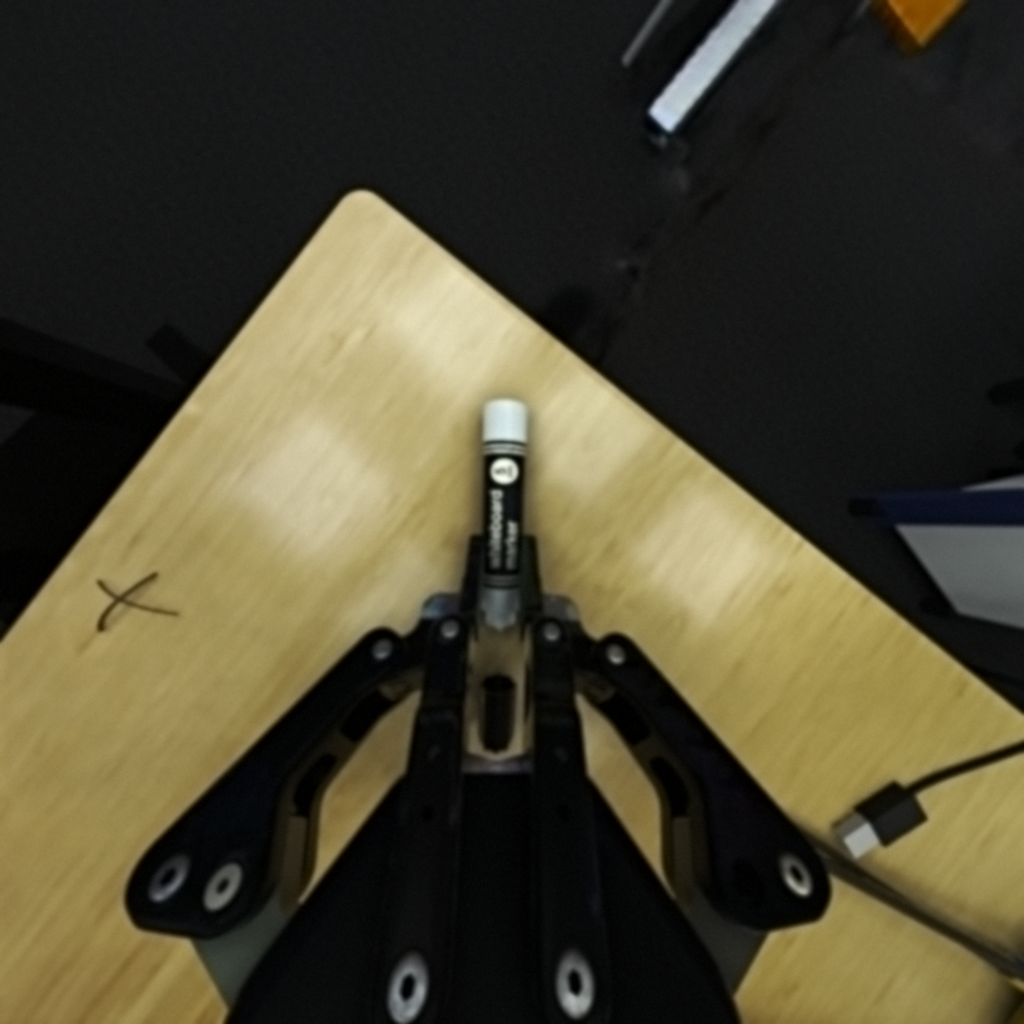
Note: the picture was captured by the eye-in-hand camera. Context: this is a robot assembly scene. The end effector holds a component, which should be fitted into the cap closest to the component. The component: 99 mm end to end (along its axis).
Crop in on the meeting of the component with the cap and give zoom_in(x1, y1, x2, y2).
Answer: zoom_in(390, 500, 640, 750)
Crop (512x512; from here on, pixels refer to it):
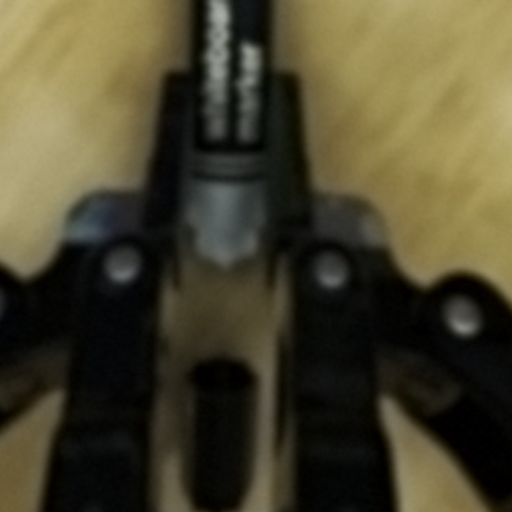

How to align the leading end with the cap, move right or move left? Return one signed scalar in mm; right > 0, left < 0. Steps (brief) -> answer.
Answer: Leading end at (225, 267), cap at (221, 376)
Gap along the axis ≈ 23.2 mm
Pushed straight in, it lands at (221, 371)
Its miss has a component of 0.4 px left
Scale that way ≈ 4.59 px/mm
Offset = 0.4 / 4.59 = 0.1 mm
So: +0.1

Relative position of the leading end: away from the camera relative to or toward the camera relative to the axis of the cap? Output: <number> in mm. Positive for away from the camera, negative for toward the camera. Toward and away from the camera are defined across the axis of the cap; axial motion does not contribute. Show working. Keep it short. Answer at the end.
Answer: Leading end at (225, 267), cap at (221, 376)
Gap along the axis ≈ 23.2 mm
Pushed straight in, it lands at (221, 371)
Its miss has a component of 4.1 px away from the camera
Scale that way ≈ 2.73 px/mm
Offset = 4.1 / 2.73 = 1.5 mm
So: +1.5

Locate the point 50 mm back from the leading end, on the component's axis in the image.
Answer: (231, 38)

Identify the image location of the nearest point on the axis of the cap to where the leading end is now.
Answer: (225, 270)
